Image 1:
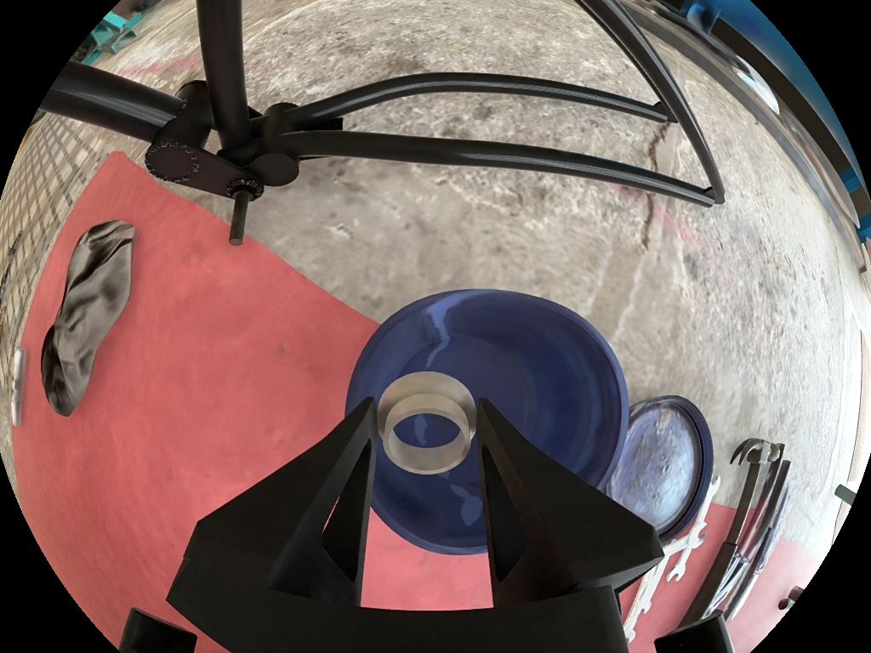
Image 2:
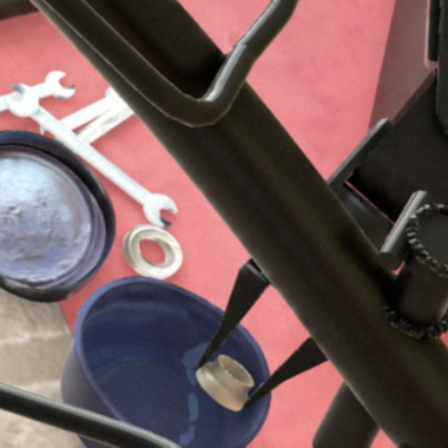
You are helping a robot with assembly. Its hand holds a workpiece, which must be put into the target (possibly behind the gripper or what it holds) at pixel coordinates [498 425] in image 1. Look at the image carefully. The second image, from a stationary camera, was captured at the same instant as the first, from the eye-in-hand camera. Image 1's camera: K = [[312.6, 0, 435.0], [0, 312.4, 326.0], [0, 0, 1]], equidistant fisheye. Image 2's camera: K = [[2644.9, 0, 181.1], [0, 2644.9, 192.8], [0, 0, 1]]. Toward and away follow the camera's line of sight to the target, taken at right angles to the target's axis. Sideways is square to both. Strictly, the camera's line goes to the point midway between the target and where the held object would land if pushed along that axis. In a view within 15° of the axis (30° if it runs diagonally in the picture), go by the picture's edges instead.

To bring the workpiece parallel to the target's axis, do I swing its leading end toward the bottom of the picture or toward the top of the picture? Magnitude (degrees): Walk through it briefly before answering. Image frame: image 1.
Leading end at [426, 414]
10 mm back along its center line: [426, 430]
If it were straight, that would be at [427, 417]
The difference has a component of 13.5 px toward the bottom of the picture
At about 2.73 px/mm, that's 13.5 / 2.73 = 4.9 mm
Its rear end leans asin(4.9 / 10) = 29° that way, so its leading end points toward the top of the picture
Answer: 29° down
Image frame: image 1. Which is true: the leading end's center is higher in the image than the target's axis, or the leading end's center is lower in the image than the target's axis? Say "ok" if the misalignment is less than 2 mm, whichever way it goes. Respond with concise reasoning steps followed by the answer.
Leading end at [426, 414], target at [498, 425]
Gap along the axis ≈ 20.5 mm
Pushed straight in, it lands at [426, 410]
Its miss has a component of 16.4 px toward the top of the picture
Scale that way ≈ 2.15 px/mm
Offset = 16.4 / 2.15 = 7.6 mm
Answer: Higher
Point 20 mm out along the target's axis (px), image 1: [510, 431]
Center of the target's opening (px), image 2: [173, 366]
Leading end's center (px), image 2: [218, 390]
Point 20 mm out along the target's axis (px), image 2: [186, 350]
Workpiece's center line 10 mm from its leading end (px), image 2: [228, 379]
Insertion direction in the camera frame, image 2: [-0.41, 0.56, 0.72]
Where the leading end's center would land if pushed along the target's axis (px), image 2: [205, 405]
